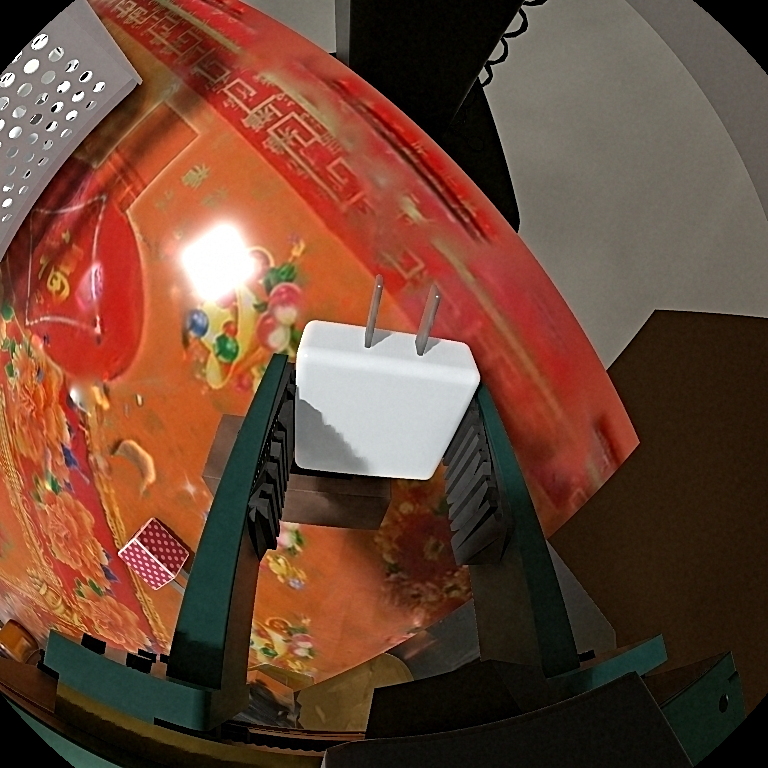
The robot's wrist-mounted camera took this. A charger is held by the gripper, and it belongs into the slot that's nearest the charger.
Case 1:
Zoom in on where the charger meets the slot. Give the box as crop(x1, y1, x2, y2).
crop(90, 200, 530, 640)
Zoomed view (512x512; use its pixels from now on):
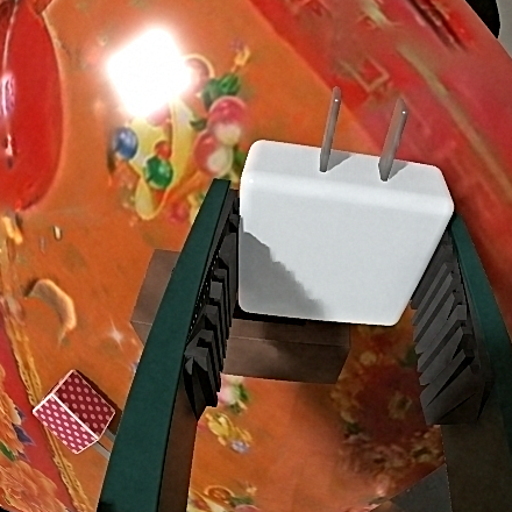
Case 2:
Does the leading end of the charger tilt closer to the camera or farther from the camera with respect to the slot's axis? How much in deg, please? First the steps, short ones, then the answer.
Leading end at (319, 300)
50 mm back along its center line: (357, 149)
If it were straight, that would be at (349, 160)
The difference has a component of 12.6 px farther from the camera
At about 3.1 px/mm, that's 12.6 / 3.1 = 4.1 mm
Its tail end leans asin(4.1 / 50) = 5° that way, so its leading end points closer to the camera
Answer: Closer, 5 degrees
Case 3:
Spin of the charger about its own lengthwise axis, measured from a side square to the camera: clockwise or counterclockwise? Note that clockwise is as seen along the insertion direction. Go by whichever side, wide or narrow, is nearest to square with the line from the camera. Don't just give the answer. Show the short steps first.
Across its leading end, its midline runs from (243, 291) to (392, 307)
Square to the camera, that would run from (246, 281) to (392, 318)
So it's rolled about 11° counterclockwise
Answer: Counterclockwise
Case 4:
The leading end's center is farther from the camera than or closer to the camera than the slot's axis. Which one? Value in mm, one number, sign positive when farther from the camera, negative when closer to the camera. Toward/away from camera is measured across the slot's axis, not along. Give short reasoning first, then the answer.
Leading end at (319, 300), slot at (238, 293)
Gap along the axis ≈ 8.2 mm
Pushed straight in, it lands at (316, 314)
Its miss has a component of 16.4 px closer to the camera
Scale that way ≈ 2.81 px/mm
Offset = 16.4 / 2.81 = 5.8 mm
Answer: -5.8
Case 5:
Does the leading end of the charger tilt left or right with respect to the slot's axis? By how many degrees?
Left, 2 degrees
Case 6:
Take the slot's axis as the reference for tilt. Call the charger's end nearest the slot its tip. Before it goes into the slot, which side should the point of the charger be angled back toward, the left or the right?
It should be angled back toward the right.
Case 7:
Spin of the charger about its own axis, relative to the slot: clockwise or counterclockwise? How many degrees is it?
Counterclockwise, 1 degree
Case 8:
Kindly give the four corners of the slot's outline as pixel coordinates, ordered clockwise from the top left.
(174, 262), (312, 278), (310, 326), (161, 308)
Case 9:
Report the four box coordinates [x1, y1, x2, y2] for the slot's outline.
[161, 262, 312, 326]
